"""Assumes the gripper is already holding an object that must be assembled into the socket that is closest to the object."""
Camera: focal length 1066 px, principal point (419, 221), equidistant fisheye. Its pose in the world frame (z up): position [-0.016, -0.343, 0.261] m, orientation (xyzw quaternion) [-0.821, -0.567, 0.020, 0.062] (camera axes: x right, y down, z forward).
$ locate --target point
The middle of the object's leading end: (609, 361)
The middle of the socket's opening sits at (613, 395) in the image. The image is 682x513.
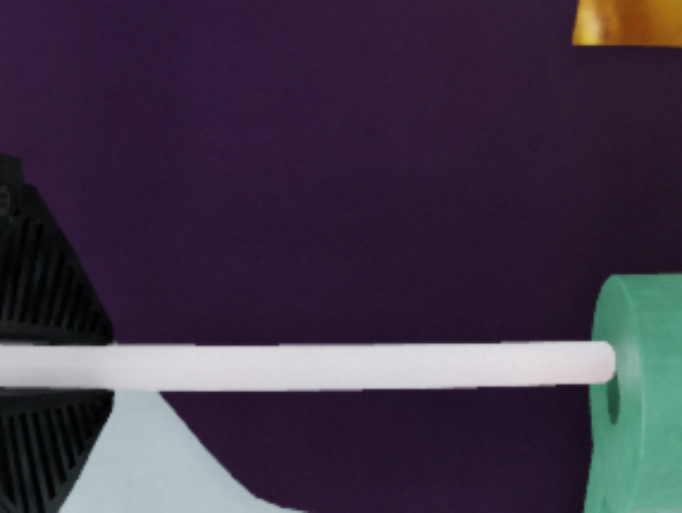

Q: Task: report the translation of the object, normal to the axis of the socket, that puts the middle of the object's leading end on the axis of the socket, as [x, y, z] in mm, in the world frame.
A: [6.7, -2.4, -1.6]

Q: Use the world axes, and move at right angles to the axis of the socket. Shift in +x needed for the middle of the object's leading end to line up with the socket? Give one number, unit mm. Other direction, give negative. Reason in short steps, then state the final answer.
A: Move down in the image ≈ 7.1 mm, along [0.94, -0.34, 0.03]
Move away from the camera ≈ 1.8 mm, along [0.03, -0.01, -1.00]
x: 7.1 × 0.94 + 1.8 × 0.03 = 6.7 mm
Final answer: 6.7

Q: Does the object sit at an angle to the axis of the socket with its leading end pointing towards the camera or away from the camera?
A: Away

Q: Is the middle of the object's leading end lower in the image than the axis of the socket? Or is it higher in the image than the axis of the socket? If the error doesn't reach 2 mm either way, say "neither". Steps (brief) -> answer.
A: Leading end at (609, 361), socket at (613, 395)
Gap along the axis ≈ 1.0 mm
Pushed straight in, it lands at (614, 361)
Its miss has a component of 34.1 px up in the image
Scale that way ≈ 4.82 px/mm
Offset = 34.1 / 4.82 = 7.1 mm
Final answer: Higher

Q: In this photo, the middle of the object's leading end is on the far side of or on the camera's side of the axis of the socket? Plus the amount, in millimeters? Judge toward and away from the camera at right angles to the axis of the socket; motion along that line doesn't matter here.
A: Can't tell exactly from this view: probably between 5.0 mm to the camera's side and 6.0 mm to the far side. I'd look again from closer, or from another side.

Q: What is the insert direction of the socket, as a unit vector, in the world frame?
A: [0.34, 0.94, 0.00]
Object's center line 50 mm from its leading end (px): (368, 367)
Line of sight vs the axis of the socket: 78°
